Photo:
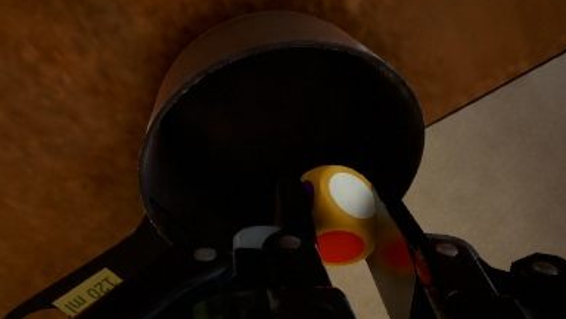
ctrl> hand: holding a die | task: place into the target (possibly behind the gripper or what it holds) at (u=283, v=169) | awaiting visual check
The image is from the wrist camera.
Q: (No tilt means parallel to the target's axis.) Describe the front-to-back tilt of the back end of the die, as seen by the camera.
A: Leaning away from the camera

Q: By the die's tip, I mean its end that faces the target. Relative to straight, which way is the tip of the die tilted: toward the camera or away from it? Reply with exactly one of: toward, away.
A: toward

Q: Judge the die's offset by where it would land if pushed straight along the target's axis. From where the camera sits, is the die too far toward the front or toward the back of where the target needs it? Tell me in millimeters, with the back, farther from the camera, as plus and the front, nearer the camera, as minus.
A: +10 mm

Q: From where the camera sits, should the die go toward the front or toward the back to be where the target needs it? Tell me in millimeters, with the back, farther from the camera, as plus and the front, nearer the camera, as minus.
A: -10 mm

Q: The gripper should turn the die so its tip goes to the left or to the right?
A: So the tip goes to the left.

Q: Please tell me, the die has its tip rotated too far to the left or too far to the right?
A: Too far to the right.
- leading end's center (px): [329, 187]
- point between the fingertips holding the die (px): [330, 210]
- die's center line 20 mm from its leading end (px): [337, 243]
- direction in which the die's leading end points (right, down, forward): [0.03, -0.69, 0.73]
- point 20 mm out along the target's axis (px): [296, 213]
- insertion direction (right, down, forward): [-0.10, -0.52, 0.85]
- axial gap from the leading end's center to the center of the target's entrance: 0.002 m
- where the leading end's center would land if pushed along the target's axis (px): [327, 182]
